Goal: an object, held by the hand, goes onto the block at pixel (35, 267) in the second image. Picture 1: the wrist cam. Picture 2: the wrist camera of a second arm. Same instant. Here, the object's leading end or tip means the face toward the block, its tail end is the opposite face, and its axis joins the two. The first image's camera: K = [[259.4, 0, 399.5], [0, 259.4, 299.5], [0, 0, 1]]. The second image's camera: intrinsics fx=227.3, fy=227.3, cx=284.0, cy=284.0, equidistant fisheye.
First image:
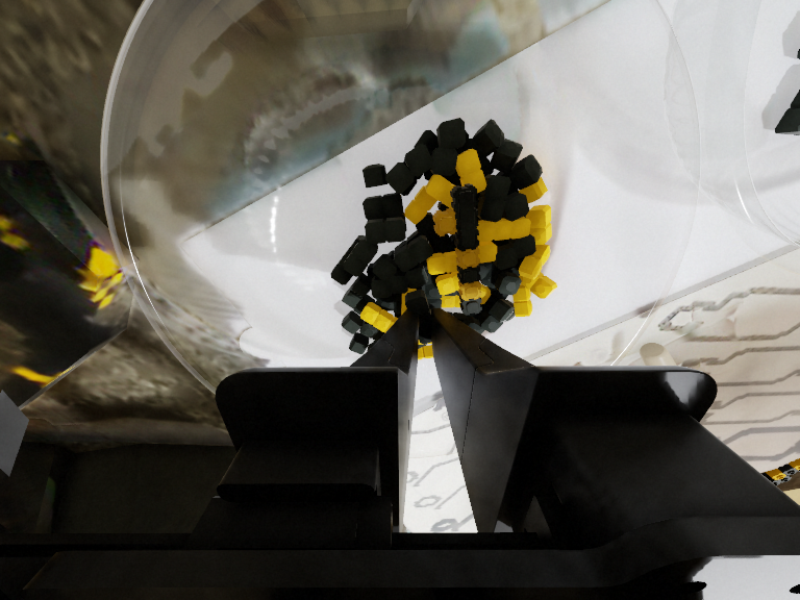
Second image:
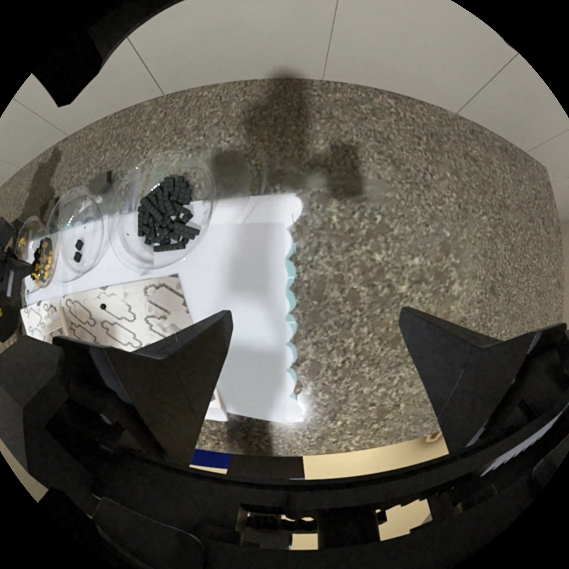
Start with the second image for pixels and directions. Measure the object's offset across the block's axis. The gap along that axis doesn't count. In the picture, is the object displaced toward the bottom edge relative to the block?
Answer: Yes
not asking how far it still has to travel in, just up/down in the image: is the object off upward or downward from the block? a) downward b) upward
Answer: a
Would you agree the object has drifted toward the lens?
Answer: Yes
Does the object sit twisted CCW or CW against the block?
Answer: It sits twisted 20° CCW.
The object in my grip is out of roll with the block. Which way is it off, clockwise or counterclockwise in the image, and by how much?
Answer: Counterclockwise, by 20°.
